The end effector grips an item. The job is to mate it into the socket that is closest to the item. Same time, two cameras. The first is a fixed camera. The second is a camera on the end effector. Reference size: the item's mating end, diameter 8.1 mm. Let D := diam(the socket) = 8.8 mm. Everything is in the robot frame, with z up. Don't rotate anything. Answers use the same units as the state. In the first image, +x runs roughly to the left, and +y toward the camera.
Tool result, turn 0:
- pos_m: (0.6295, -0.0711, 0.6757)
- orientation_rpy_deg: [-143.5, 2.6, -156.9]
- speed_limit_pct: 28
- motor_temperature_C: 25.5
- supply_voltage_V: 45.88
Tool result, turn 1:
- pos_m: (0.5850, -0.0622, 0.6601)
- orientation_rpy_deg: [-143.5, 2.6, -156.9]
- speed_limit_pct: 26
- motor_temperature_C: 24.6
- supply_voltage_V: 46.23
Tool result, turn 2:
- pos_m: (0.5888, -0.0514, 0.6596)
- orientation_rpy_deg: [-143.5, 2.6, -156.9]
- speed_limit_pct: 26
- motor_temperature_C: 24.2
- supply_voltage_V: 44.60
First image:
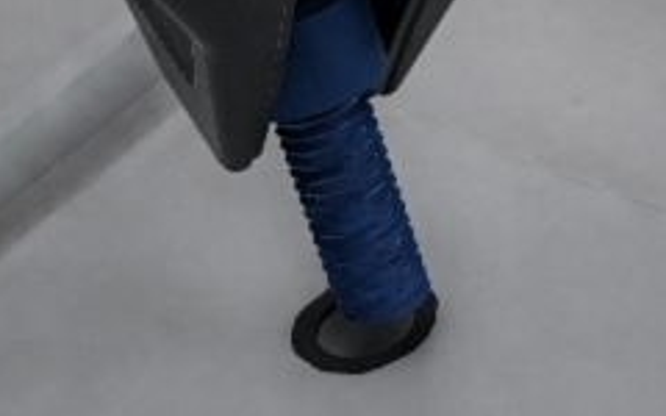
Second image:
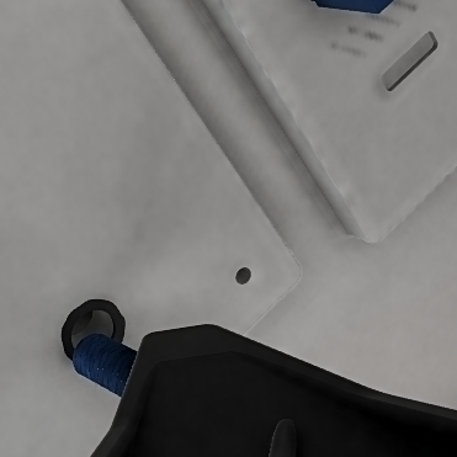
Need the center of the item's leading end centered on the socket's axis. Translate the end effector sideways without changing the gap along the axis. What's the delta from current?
(0.0023, -0.0021, 0.0000)

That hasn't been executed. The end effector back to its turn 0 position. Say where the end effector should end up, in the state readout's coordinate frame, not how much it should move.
(0.6295, -0.0711, 0.6757)
